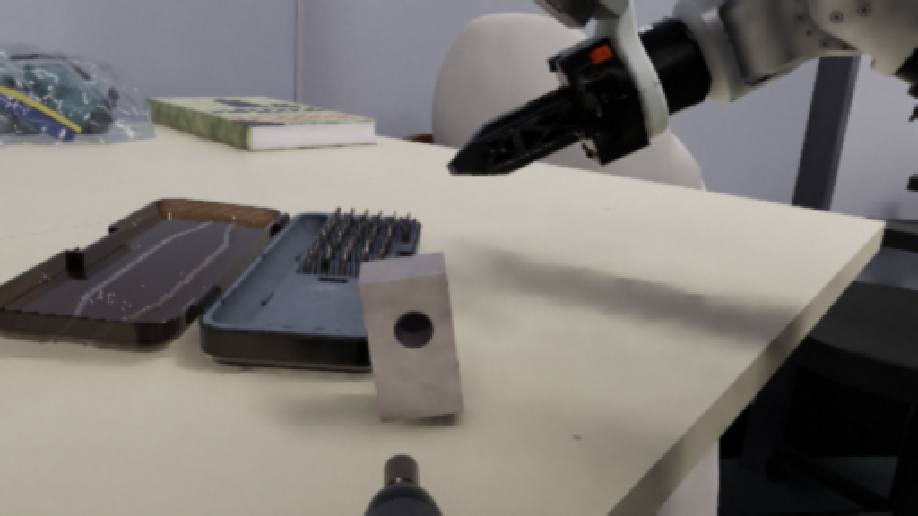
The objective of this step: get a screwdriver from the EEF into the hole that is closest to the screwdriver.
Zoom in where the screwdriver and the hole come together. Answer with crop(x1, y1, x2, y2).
crop(280, 186, 610, 516)
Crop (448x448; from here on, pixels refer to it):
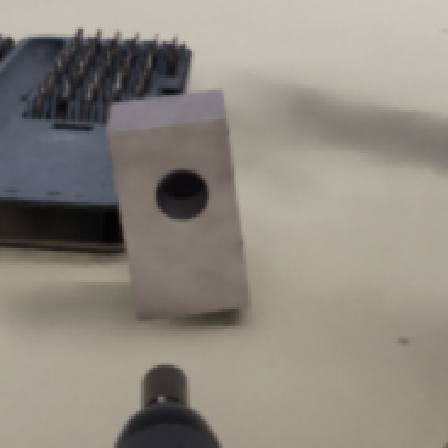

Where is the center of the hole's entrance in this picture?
(182,195)

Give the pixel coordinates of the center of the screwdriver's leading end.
(164,384)

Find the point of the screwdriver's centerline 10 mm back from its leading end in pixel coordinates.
(165,418)

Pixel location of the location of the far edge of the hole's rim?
(182,220)

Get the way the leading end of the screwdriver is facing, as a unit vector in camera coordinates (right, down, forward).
[-0.08, -0.25, 0.97]

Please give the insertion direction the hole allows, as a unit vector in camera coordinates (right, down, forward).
[-0.06, -0.28, 0.96]

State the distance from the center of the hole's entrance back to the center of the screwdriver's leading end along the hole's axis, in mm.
101.8

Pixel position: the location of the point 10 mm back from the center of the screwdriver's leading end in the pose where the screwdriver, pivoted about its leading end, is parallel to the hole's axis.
(164,420)

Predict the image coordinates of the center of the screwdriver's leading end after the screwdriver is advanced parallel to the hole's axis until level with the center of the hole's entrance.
(168,164)

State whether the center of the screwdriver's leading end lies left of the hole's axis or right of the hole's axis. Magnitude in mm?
3.5 mm left

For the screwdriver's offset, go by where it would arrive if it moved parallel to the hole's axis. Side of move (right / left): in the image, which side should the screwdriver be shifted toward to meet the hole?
Right

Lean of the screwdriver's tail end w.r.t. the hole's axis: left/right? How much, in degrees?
1 degree right

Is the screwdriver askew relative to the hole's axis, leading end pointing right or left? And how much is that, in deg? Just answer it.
1 degree left

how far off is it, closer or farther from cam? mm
closer, 8.3 mm

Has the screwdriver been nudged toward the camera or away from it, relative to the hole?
Toward it
